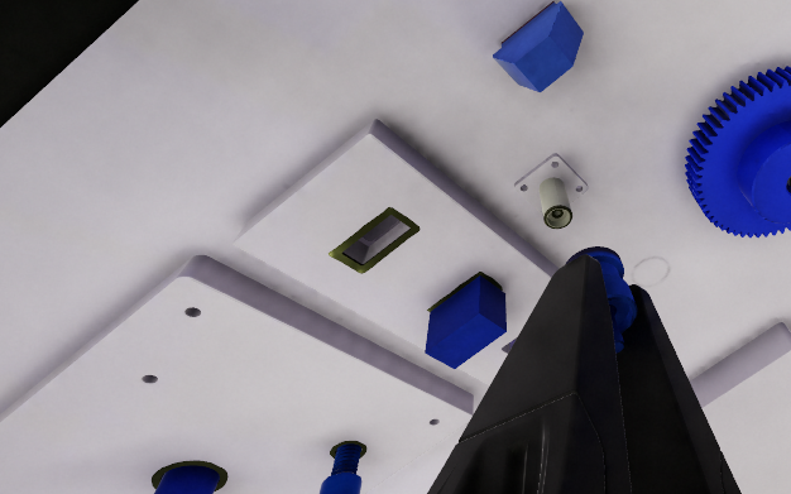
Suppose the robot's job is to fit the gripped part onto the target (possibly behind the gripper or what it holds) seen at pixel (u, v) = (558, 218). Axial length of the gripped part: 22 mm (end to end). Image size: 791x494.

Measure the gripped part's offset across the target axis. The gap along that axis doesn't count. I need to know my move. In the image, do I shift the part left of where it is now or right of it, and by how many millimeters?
Left of it, 5.4 mm
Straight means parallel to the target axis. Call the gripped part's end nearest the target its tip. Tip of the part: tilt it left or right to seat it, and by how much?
Right by 2°
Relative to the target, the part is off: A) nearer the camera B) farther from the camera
A
